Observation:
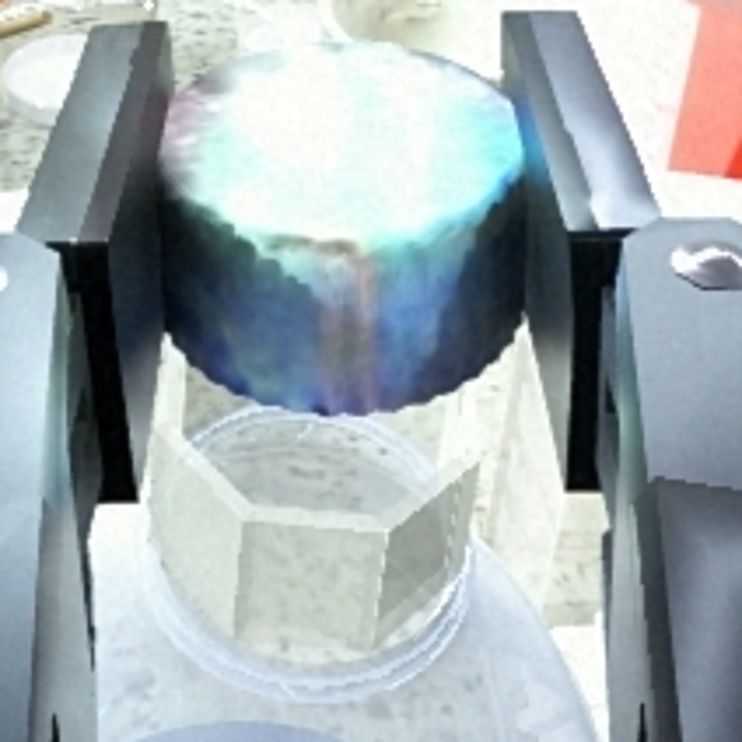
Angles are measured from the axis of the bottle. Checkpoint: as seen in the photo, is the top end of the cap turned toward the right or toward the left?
left
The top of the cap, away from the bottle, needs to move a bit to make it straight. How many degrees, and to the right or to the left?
6.3° to the right
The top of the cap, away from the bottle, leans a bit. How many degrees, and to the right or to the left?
6.3° to the left
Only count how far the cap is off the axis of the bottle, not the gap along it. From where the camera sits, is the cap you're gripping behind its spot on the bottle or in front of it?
Behind
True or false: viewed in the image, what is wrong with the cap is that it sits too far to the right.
True
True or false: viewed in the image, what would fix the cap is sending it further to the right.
False
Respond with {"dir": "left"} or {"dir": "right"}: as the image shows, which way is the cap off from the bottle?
{"dir": "right"}
